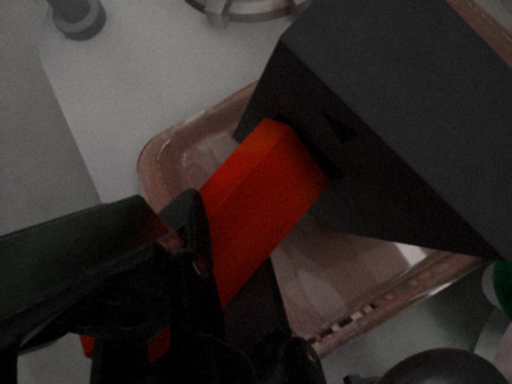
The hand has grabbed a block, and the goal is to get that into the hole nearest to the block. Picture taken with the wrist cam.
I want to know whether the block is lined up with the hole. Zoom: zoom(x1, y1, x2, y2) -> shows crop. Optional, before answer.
zoom(130, 30, 380, 280)
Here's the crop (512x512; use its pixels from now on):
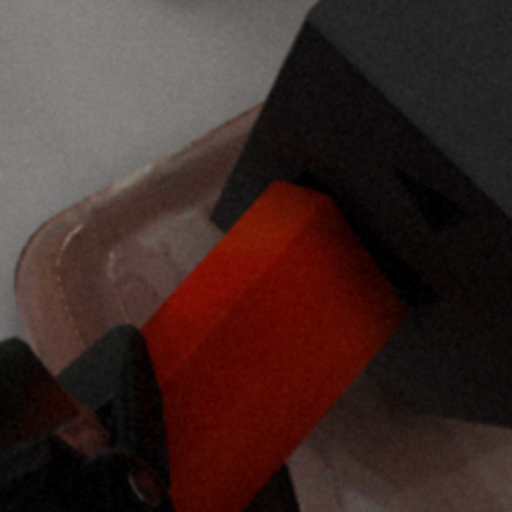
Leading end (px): x=346, y=246
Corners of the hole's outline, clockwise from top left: x=305, y=166, x=446, y=301, x=413, y=308, x=286, y=188
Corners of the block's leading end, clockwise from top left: x=275, y=176, x=329, y=193, x=413, y=313, x=359, y=288
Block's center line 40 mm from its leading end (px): x=182, y=432
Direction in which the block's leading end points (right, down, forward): [0.65, -0.74, 0.13]
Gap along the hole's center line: 2.3 mm
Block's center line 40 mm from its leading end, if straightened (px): x=179, y=430
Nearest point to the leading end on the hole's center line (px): x=353, y=252
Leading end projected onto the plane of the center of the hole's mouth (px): x=355, y=235
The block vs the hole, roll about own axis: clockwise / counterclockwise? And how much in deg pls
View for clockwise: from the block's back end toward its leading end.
Clockwise, 33.2°
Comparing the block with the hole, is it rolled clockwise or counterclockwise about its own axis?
Clockwise
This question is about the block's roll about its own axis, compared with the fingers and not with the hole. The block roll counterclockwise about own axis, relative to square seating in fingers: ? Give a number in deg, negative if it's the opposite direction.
-11.3
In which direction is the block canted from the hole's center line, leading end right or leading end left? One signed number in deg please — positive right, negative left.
-0.9
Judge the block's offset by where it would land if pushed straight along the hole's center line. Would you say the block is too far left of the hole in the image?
Yes
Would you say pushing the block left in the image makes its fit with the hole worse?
Yes
